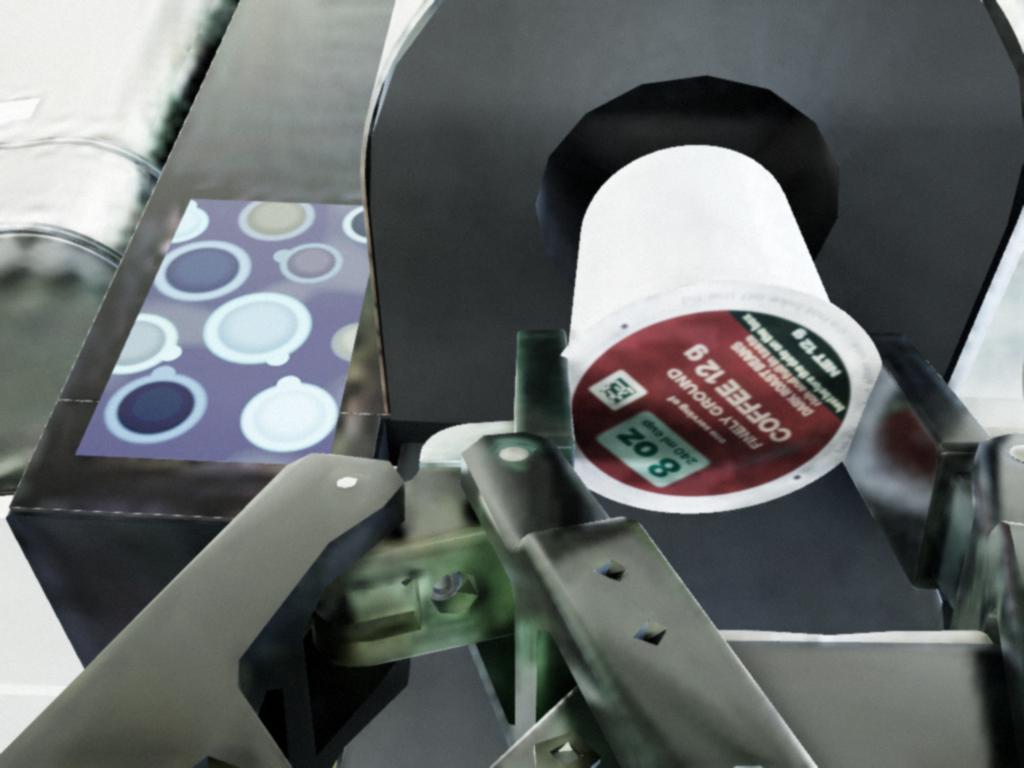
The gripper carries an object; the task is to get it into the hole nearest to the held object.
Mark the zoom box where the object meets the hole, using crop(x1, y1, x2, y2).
crop(370, 0, 930, 560)
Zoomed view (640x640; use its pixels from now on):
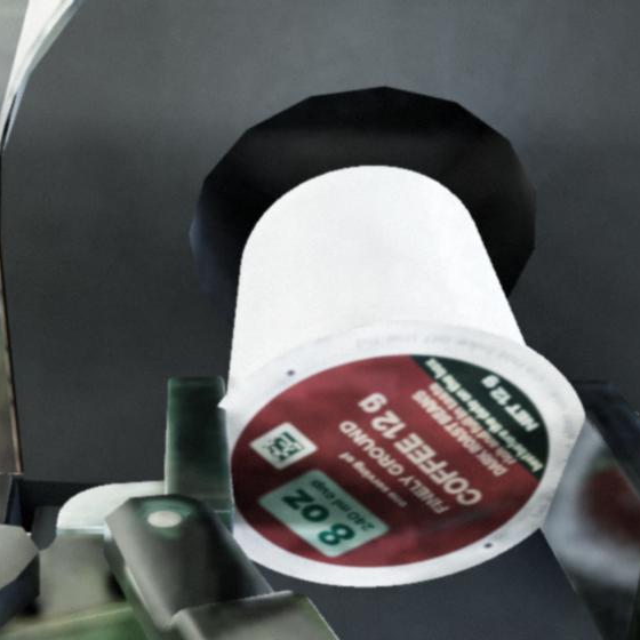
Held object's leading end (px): (357, 257)
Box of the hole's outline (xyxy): [190, 87, 535, 366]
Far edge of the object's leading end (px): (366, 341)
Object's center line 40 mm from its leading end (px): (383, 443)
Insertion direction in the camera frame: [0.05, -0.72, 0.69]
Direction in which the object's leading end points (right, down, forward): [0.02, -0.72, 0.69]
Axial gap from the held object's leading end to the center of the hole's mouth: 0.98 cm
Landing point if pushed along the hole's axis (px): (353, 219)
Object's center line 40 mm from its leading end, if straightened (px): (375, 442)
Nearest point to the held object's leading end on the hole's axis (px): (364, 277)
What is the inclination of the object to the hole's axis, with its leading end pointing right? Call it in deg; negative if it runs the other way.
-1
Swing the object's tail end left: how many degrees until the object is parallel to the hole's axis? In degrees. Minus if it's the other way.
1
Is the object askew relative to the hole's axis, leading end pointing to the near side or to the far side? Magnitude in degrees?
0°
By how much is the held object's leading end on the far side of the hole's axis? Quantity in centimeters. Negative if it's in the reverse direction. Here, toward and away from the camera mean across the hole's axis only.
-0.41
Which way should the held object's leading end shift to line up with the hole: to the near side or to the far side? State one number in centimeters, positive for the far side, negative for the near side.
0.41
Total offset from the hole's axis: 0.42 cm
